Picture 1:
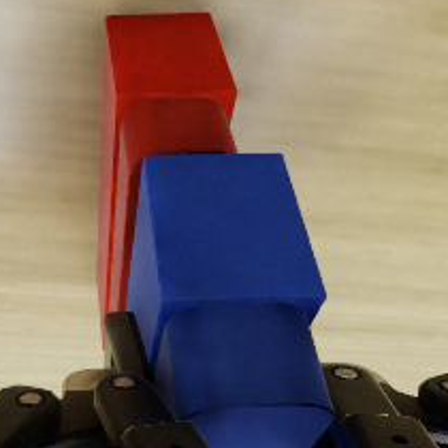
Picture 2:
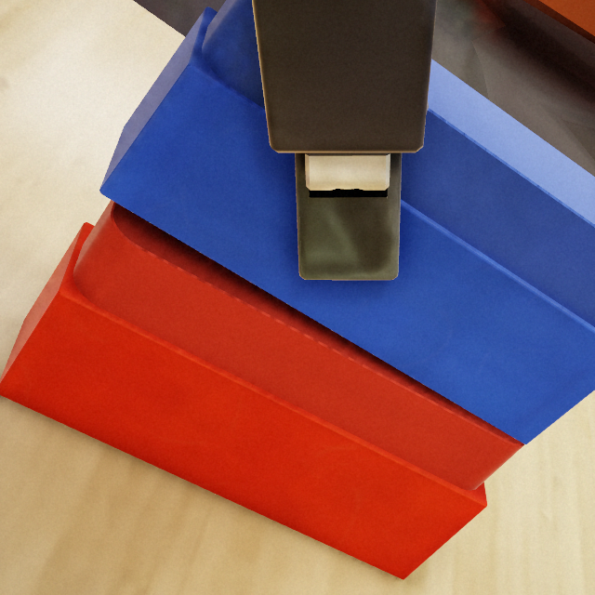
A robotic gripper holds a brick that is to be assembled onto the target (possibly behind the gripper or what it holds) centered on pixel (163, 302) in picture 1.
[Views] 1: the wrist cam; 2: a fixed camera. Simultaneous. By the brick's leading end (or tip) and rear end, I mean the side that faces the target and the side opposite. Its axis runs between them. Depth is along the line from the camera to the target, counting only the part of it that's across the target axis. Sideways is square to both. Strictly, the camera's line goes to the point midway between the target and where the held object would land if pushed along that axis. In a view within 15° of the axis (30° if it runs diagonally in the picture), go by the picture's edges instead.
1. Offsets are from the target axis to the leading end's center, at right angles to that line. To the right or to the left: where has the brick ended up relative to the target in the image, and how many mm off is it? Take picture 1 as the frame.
To the right, 4.0 mm
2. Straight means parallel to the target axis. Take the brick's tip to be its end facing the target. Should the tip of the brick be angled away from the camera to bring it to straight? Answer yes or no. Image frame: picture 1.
yes
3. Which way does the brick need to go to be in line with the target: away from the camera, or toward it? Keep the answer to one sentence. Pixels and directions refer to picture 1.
It needs to go away from the camera.
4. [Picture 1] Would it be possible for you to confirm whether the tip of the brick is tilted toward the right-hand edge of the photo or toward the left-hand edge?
It is tilted toward the right-hand edge.
